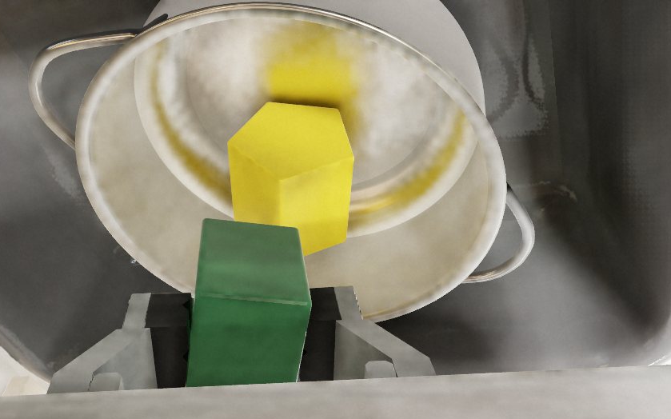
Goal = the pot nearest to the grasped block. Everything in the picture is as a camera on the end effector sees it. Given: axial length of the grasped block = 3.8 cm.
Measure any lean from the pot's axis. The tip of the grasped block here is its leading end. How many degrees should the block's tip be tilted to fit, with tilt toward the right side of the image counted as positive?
8.4°
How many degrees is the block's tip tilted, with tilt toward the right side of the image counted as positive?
-8.4°
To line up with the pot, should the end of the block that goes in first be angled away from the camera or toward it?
toward
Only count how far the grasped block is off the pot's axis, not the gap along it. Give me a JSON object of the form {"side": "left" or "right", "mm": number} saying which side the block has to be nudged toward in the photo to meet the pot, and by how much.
{"side": "right", "mm": 5.9}
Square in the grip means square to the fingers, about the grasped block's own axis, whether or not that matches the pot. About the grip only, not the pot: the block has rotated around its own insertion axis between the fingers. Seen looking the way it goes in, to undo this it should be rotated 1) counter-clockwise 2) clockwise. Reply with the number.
1
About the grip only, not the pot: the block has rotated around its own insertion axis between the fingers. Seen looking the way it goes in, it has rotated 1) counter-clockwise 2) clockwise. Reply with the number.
2
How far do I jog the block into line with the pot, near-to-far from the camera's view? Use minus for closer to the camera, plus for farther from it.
-12.3 mm
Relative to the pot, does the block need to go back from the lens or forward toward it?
Forward toward the lens, 12.3 mm.
